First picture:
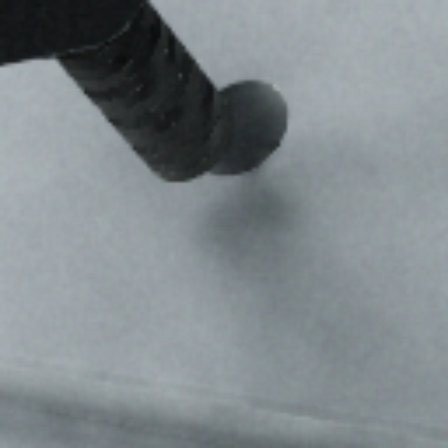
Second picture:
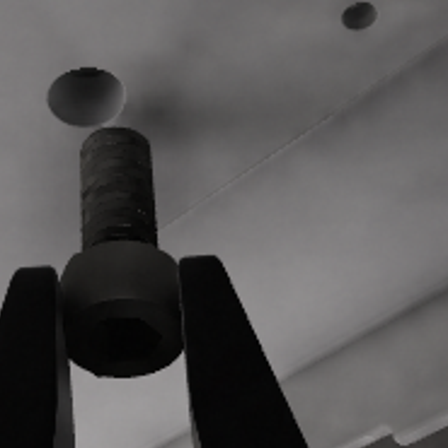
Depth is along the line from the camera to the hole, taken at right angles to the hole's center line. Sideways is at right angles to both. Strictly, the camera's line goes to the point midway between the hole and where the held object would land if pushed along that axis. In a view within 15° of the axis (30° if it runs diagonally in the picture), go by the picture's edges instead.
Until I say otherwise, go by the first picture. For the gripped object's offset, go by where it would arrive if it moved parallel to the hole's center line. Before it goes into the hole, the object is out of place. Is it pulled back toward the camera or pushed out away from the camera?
Pulled back

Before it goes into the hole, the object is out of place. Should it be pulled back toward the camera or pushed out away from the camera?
Pushed out

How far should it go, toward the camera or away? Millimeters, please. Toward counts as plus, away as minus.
-2.8 mm

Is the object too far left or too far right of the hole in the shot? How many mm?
Left, 3.5 mm

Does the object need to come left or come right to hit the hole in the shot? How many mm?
Right, 3.5 mm

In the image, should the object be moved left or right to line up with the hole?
Right
